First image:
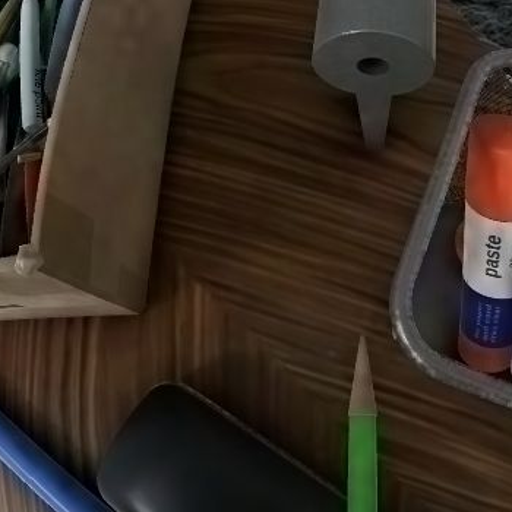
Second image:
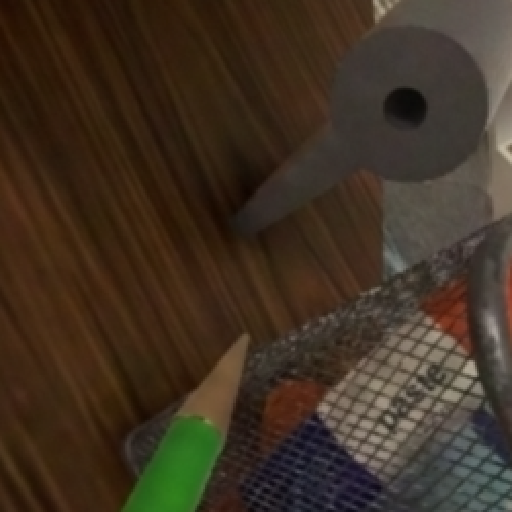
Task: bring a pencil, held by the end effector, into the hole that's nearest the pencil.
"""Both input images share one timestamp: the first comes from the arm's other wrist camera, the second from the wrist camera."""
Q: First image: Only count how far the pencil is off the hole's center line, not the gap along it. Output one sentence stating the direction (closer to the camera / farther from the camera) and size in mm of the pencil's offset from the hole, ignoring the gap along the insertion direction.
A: The pencil is 4.1 mm farther from the camera.

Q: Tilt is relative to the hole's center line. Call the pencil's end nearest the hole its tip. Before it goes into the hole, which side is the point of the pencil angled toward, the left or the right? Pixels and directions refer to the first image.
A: It's angled toward the left.

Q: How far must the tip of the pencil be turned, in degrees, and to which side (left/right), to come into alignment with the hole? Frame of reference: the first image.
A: 4.2 degrees, right

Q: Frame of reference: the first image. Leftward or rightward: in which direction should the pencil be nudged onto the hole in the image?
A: Leftward

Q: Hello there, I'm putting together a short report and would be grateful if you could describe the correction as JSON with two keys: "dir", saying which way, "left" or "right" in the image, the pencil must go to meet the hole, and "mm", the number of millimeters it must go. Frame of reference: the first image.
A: {"dir": "left", "mm": 2.6}

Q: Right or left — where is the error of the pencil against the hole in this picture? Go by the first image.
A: Right

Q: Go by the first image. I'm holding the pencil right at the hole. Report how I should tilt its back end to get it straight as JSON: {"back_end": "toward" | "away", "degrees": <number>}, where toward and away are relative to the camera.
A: {"back_end": "away", "degrees": 6.6}

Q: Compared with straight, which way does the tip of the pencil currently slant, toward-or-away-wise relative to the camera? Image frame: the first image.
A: Away from the camera

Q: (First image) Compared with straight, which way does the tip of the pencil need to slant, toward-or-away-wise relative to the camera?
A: Toward the camera
